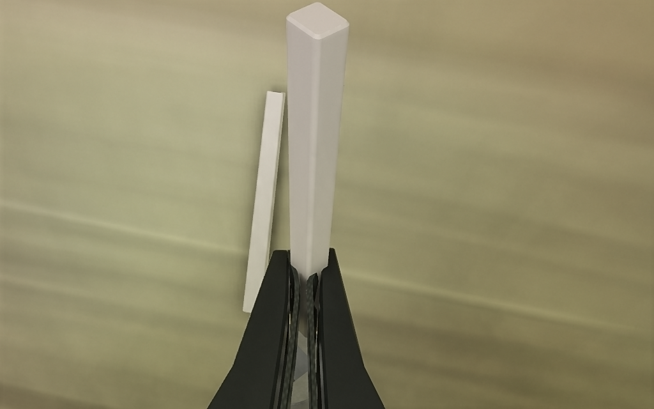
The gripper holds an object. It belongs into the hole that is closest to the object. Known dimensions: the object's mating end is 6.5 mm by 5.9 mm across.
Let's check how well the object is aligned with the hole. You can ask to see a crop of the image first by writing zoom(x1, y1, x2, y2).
zoom(210, 189, 430, 409)
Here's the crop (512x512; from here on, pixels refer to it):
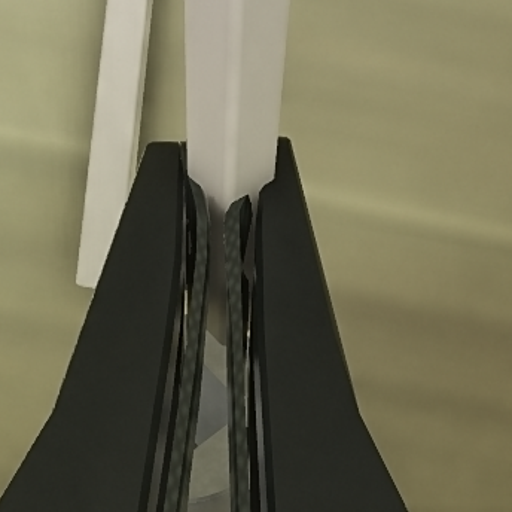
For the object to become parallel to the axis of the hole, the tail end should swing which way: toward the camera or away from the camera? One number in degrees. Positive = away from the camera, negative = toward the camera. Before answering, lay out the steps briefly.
If it were straight, the object would be seen about 33° from end-on
It's seen about 30° from end-on
Its tail end leans 33 - 30 = 3° toward the camera, so its leading end points away from the camera
Answer: 3
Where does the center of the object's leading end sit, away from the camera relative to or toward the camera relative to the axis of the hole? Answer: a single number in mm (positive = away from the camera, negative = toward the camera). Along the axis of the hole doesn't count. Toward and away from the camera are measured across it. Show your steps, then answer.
Leading end at (225, 315), hole at (180, 402)
Gap along the axis ≈ 28.8 mm
Pushed straight in, it lands at (219, 448)
Its miss has a component of 45.9 px toward the camera
Scale that way ≈ 7.43 px/mm
Offset = 45.9 / 7.43 = 6.2 mm
Answer: -6.2
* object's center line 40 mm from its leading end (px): (234, 75)
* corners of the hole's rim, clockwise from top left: (114, 395), (185, 344), (247, 409), (175, 464)
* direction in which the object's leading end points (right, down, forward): [-0.04, 0.66, 0.75]
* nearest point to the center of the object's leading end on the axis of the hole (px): (181, 266)
